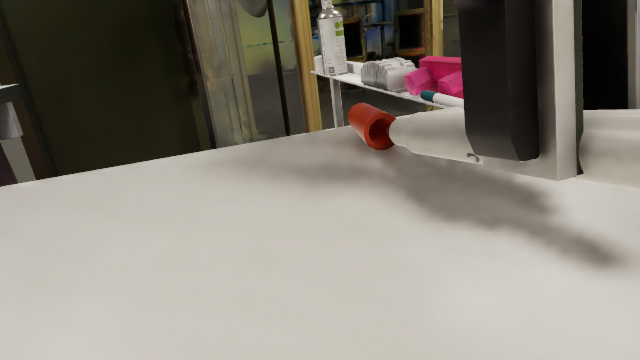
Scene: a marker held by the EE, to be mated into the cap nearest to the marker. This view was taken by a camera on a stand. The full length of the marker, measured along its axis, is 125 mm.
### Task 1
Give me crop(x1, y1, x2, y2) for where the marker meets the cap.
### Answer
crop(340, 90, 440, 190)
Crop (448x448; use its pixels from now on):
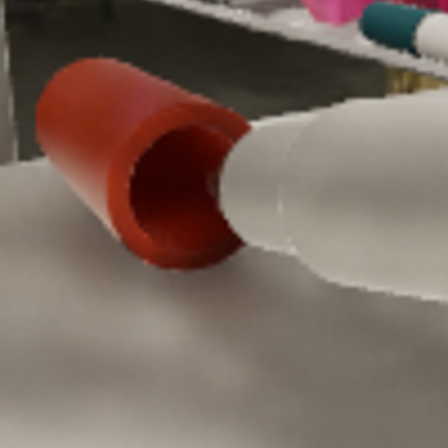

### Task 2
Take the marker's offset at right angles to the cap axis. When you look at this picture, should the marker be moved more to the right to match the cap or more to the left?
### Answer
left

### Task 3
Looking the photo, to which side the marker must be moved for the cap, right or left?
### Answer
Left

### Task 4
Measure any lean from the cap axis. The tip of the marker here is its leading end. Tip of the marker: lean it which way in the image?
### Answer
Right

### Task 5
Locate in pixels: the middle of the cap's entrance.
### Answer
(191, 189)

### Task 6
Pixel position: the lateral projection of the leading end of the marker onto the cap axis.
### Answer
(200, 195)

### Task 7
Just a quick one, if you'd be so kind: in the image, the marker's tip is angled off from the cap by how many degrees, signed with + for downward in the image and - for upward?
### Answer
+10°

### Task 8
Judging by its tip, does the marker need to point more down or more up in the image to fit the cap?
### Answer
up

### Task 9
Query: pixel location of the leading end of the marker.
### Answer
(210, 181)

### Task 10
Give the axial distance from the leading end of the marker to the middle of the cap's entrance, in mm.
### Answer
3

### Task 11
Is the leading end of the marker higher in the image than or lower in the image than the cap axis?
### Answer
higher
